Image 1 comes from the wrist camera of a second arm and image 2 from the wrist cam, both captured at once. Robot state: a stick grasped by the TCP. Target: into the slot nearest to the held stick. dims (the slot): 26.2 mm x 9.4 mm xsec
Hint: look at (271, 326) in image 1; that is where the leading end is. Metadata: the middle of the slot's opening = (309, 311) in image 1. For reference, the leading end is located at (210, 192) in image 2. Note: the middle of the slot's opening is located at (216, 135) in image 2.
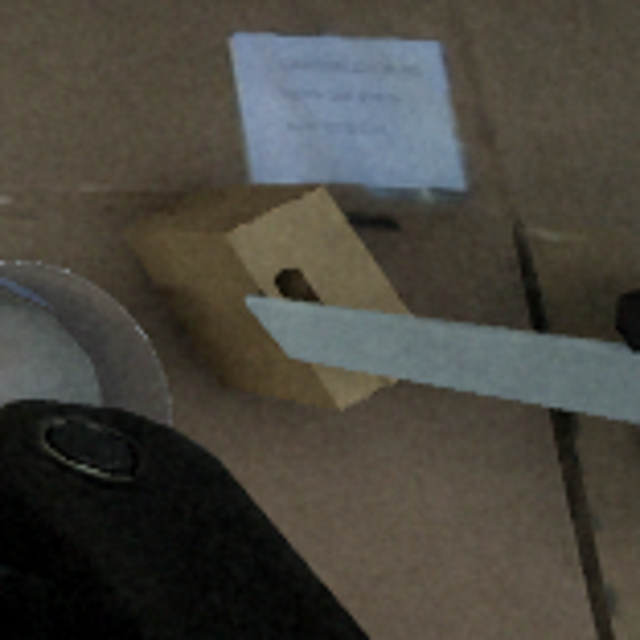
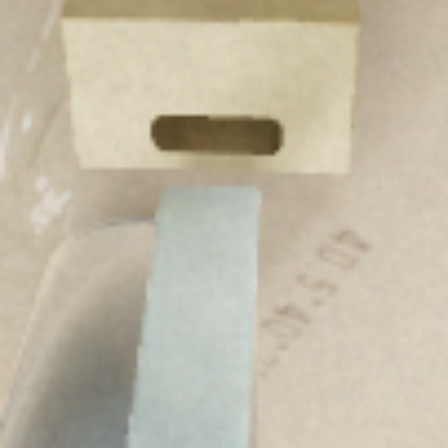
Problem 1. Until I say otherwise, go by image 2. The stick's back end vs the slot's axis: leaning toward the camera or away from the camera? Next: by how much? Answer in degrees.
away, 1°
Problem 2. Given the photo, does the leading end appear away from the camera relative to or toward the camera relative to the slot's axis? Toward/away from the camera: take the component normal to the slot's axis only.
away
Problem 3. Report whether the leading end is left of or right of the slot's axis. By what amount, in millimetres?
left, 0.1 mm
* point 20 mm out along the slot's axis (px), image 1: (358, 316)
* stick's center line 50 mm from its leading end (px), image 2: (189, 382)
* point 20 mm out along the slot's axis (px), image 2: (209, 201)
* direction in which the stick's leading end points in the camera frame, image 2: [0.05, -0.74, 0.68]
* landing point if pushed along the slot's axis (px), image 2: (210, 187)
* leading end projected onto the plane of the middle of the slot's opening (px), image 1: (267, 326)
